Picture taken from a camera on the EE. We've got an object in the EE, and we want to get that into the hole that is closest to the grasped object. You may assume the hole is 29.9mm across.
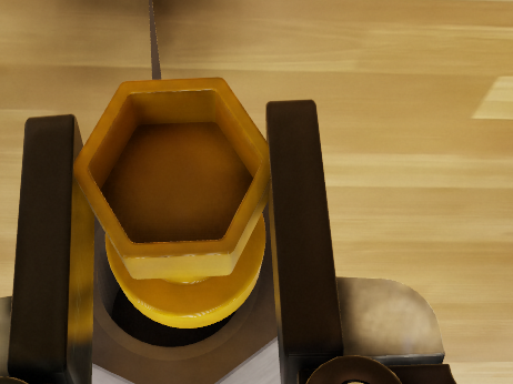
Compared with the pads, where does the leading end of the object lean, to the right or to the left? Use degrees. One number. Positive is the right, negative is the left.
-2
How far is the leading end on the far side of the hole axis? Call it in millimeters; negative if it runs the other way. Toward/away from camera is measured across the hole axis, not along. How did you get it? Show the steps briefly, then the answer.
Leading end at (187,251), hole at (172,269)
Gap along the axis ≈ 4.9 mm
Pushed straight in, it lands at (188,260)
Its miss has a component of 7.7 px further from the camera
Scale that way ≈ 4.92 px/mm
Offset = 7.7 / 4.92 = 1.6 mm
Final answer: 1.6
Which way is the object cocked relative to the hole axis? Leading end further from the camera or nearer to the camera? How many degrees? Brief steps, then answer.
Leading end at (187,251)
50 mm back along its center line: (178,190)
If it were straight, that would be at (177,136)
The difference has a component of 51.3 px nearer to the camera
At about 6.07 px/mm, that's 51.3 / 6.07 = 8.5 mm
Its tail end leans asin(8.5 / 50) = 10° that way, so its leading end points further from the camera
Final answer: further, 10°
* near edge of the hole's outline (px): (180,346)
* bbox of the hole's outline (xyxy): [97, 198, 248, 346]
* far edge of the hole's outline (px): (165,199)
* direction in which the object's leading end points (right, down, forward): [0.01, 0.41, 0.91]
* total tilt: 10°
